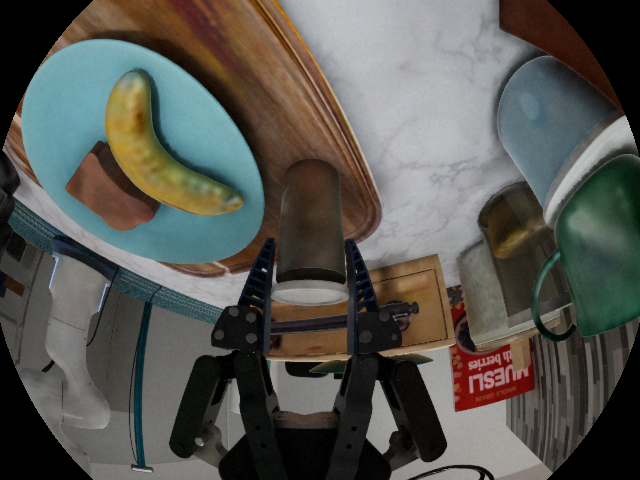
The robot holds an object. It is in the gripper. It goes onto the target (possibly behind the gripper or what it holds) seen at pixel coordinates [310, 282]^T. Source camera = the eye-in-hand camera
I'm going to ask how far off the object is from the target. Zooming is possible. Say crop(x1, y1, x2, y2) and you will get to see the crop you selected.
crop(280, 190, 430, 340)
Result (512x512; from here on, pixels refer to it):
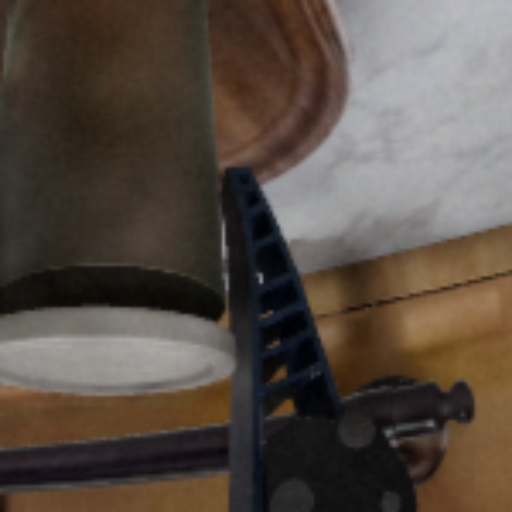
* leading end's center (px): (102, 342)
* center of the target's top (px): (105, 314)
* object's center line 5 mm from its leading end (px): (101, 372)
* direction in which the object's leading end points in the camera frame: [0.00, -0.90, 0.44]
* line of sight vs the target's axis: 70°

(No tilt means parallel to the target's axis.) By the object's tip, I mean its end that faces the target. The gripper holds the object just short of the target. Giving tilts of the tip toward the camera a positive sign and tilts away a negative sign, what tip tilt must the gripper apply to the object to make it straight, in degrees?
-5°

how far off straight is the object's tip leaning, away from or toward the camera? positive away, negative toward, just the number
-5°

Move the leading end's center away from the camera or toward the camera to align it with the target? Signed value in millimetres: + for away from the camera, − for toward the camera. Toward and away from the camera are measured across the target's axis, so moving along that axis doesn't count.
-0.2
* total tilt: 5°
